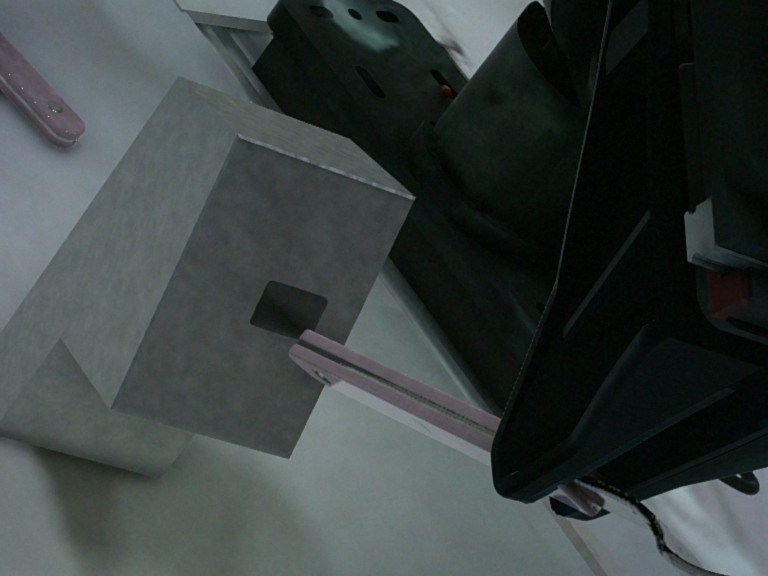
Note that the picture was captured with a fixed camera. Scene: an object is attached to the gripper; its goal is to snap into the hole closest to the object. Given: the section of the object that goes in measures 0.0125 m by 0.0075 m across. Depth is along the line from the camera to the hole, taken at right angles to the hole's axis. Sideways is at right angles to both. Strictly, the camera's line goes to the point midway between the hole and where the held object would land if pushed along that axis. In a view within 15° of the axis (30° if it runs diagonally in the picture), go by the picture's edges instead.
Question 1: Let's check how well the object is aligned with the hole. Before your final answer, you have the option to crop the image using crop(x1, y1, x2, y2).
crop(100, 180, 410, 490)
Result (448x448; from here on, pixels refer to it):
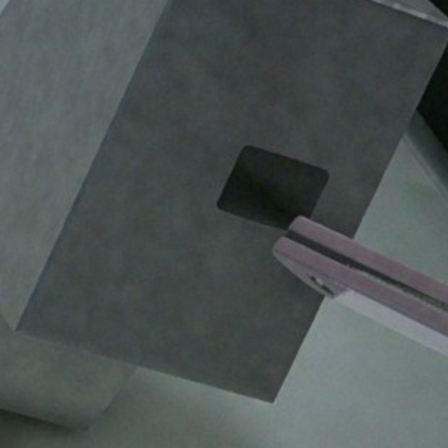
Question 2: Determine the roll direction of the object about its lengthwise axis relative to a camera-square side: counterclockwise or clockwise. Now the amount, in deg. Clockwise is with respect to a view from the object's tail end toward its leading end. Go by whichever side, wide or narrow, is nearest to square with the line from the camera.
clockwise, 13.5°
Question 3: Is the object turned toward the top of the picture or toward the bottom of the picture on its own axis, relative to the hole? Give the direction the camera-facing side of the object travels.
up
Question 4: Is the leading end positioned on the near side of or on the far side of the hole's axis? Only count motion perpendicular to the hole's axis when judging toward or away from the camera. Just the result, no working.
far side
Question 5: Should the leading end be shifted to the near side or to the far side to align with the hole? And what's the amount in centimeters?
near side, 0.14 cm
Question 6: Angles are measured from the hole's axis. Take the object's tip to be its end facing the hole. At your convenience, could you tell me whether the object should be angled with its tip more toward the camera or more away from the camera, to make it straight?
Toward
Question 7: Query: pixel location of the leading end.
(299, 249)
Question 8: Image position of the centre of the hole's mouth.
(273, 189)
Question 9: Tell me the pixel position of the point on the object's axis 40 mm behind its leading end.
(420, 308)
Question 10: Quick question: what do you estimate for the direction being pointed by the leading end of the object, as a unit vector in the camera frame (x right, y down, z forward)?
[-0.48, -0.20, 0.85]
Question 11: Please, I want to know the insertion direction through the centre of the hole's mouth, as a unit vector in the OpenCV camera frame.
[-0.40, -0.39, 0.83]
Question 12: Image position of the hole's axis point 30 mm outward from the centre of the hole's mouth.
(343, 267)
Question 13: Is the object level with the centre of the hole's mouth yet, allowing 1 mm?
no
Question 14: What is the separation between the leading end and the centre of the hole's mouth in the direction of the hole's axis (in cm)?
1.59 cm
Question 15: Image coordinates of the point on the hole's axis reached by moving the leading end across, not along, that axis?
(309, 229)
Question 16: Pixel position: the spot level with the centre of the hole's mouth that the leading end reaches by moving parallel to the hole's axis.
(263, 208)
